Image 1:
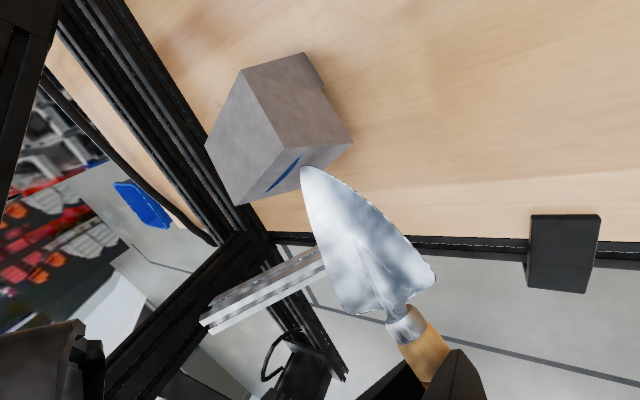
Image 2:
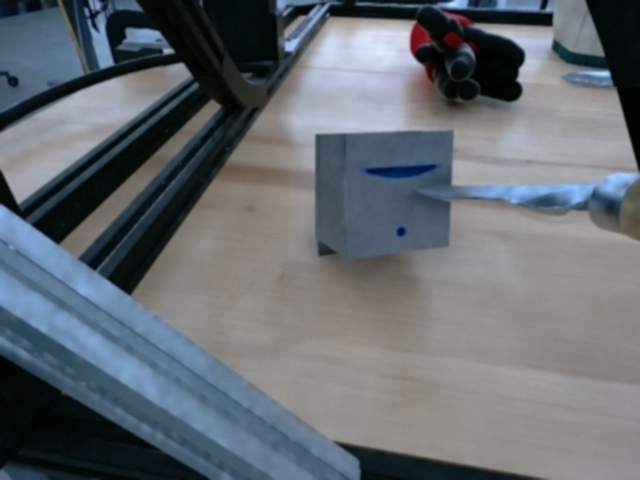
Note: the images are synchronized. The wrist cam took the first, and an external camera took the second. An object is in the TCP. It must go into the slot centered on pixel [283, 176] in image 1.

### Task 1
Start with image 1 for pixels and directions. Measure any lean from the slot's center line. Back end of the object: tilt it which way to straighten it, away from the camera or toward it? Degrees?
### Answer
Away from the camera, 4.2°
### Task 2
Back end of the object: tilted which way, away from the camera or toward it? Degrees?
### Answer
Toward the camera, 4.2°
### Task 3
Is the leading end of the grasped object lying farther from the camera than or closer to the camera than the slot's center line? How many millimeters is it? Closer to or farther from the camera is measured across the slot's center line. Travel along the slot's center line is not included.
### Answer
0.7 mm closer
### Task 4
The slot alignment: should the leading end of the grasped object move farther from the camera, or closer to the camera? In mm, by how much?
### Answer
0.7 mm farther
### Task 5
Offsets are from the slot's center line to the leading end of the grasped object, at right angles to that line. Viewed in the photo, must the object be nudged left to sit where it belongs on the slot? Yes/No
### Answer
Yes
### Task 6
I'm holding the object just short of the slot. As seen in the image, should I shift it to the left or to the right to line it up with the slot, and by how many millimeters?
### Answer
To the left, 10.1 mm
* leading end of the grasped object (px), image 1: [301, 166]
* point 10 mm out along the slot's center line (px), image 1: [293, 193]
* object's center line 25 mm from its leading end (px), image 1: [330, 207]
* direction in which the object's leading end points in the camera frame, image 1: [-0.56, -0.80, 0.23]
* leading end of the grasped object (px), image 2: [418, 186]
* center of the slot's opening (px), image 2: [401, 172]
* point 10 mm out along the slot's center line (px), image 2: [414, 174]
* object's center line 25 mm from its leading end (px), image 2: [460, 193]
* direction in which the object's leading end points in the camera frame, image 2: [-0.41, -0.21, 0.89]
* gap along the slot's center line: 0.2 mm
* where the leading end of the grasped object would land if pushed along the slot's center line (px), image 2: [418, 186]
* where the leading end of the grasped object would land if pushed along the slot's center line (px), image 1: [301, 165]
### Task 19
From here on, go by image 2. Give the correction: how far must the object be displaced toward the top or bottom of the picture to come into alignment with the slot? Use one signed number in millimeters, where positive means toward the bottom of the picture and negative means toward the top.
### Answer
-4.5 mm
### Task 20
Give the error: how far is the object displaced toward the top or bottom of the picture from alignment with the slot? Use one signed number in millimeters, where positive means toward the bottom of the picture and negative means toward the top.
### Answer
+4.5 mm
